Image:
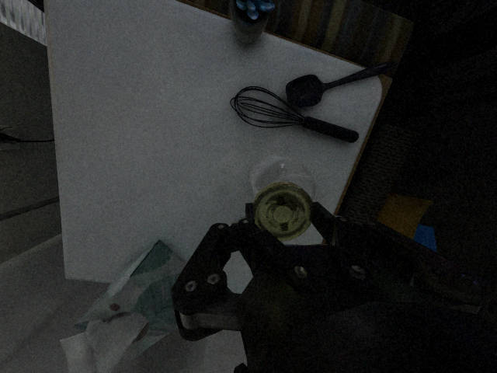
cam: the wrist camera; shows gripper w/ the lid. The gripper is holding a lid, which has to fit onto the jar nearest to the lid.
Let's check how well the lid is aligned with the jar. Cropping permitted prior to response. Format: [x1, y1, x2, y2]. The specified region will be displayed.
[180, 120, 340, 280]
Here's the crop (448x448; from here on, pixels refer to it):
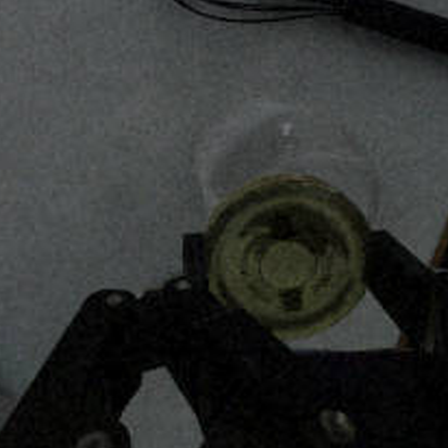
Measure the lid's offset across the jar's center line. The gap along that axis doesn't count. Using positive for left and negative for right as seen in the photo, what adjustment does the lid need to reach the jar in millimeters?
-19 mm
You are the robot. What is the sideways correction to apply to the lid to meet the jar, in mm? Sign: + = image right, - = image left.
+19 mm
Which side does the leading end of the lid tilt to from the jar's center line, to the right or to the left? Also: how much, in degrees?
4° right
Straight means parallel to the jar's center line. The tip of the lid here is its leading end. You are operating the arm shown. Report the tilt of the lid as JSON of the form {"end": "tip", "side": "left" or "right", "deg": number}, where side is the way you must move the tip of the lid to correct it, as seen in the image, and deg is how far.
{"end": "tip", "side": "left", "deg": 4}
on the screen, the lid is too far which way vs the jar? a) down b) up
a
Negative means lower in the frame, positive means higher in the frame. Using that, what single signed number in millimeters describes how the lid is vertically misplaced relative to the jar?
-9 mm
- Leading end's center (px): (281, 253)
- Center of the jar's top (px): (326, 226)
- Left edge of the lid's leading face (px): (197, 253)
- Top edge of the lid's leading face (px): (286, 172)
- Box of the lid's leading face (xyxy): [197, 172, 364, 325]
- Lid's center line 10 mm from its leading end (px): (287, 265)
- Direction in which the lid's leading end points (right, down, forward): [-0.01, -0.29, 0.96]
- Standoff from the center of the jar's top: 4 mm
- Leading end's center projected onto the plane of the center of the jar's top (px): (278, 248)
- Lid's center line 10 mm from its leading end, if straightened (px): (288, 264)
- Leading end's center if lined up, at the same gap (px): (330, 230)
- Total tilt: 4°
